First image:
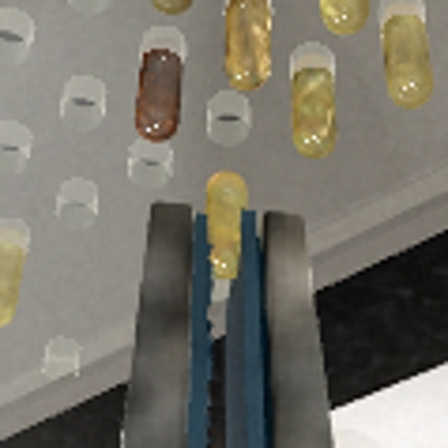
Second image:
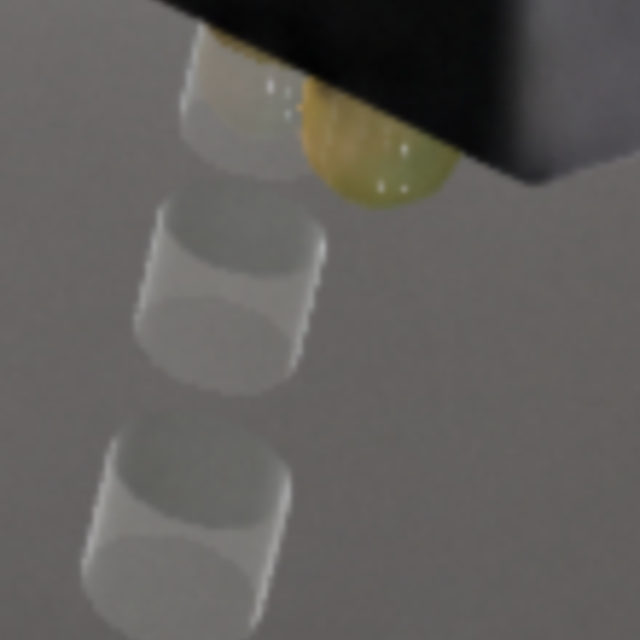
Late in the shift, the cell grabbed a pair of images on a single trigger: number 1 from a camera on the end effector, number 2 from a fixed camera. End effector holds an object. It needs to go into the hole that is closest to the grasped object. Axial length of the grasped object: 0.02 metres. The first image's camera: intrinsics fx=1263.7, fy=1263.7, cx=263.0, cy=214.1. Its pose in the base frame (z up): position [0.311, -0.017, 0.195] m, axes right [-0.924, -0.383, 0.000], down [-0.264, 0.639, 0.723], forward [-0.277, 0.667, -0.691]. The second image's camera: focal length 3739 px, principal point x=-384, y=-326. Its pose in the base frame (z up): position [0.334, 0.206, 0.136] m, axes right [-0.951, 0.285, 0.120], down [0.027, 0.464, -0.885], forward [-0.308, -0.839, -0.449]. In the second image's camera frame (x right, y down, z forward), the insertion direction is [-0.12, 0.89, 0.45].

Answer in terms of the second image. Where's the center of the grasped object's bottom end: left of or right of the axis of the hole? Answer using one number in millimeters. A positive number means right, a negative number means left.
4.1
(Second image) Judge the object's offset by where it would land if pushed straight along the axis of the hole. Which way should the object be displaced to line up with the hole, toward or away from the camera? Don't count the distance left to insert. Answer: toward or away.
away
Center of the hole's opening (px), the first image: x=228, y=130
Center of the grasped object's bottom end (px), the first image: x=226, y=176
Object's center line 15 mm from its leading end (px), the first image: x=224, y=251
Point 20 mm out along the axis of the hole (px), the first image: x=225, y=228
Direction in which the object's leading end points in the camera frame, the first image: [0.00, -0.72, 0.70]
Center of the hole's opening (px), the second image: x=242, y=227
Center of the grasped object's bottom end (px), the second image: x=366, y=195
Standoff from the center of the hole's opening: 4.7 mm
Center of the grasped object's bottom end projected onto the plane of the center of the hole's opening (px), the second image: x=339, y=298
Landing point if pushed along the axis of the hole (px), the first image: x=227, y=155
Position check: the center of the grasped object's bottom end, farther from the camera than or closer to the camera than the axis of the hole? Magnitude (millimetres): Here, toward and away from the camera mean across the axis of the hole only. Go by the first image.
Farther, 5.1 mm
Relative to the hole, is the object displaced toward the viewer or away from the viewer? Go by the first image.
Away from the viewer
